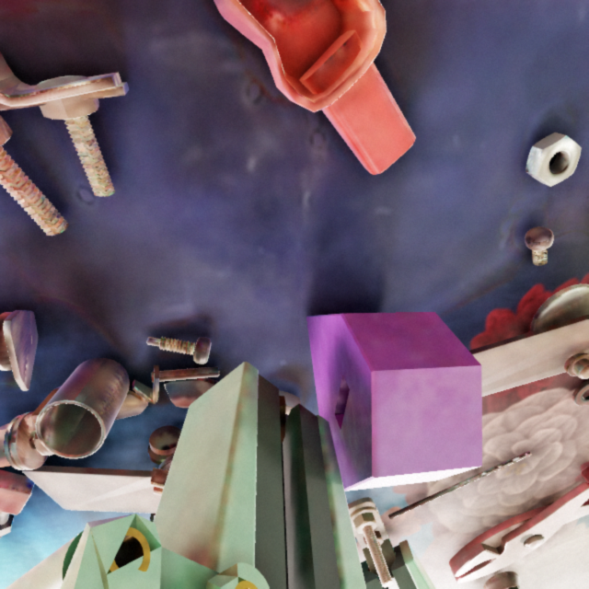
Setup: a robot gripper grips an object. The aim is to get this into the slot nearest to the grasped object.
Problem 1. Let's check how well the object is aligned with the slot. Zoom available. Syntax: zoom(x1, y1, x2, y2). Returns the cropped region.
zoom(240, 340, 390, 490)
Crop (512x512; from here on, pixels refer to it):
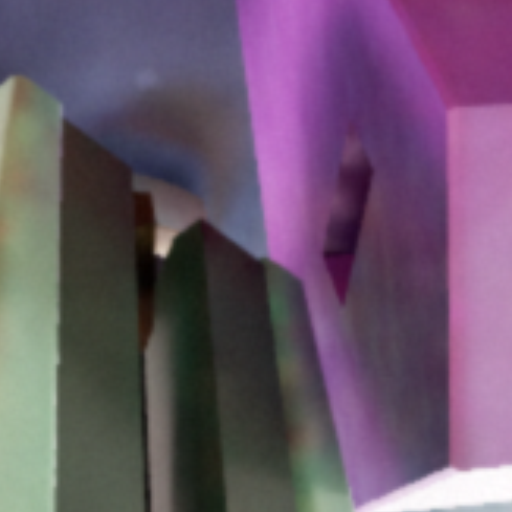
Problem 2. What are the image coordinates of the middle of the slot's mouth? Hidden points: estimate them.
(346, 214)
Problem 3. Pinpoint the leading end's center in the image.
(151, 273)
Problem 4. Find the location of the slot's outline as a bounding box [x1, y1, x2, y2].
[321, 118, 373, 310]
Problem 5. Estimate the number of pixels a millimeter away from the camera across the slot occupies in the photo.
4.2
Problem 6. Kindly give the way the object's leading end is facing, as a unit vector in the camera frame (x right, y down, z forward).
[0.99, -0.03, 0.13]
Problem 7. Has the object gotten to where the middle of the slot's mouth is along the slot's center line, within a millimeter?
No
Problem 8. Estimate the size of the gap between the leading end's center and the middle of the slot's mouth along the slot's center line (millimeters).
13.8
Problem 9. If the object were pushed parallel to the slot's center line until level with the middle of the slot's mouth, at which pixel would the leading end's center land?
(317, 260)
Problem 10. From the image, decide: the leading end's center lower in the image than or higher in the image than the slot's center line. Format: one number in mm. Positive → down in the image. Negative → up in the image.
+3.3
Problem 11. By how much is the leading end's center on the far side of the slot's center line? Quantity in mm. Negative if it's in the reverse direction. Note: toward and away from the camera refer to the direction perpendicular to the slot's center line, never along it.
+8.3
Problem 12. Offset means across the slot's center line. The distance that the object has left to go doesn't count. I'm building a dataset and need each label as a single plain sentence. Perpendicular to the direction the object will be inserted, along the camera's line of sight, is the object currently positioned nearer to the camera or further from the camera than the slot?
It is positioned further from the camera.
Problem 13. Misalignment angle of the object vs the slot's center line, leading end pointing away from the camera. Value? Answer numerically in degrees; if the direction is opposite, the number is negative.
-6
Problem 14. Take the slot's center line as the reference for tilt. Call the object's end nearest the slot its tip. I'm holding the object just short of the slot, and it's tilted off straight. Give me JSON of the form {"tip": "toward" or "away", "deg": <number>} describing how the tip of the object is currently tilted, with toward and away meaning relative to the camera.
{"tip": "toward", "deg": 6}
